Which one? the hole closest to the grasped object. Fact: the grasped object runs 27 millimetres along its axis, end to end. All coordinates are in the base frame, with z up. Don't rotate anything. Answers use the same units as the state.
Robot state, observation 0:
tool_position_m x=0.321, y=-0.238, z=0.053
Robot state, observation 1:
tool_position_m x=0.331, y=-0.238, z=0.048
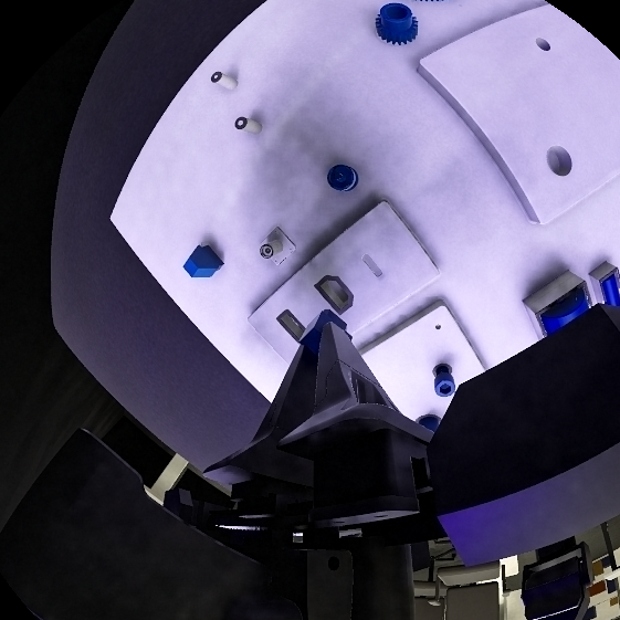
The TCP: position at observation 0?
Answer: x=0.321, y=-0.238, z=0.053
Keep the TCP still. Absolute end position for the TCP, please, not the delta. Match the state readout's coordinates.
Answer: x=0.331, y=-0.238, z=0.048
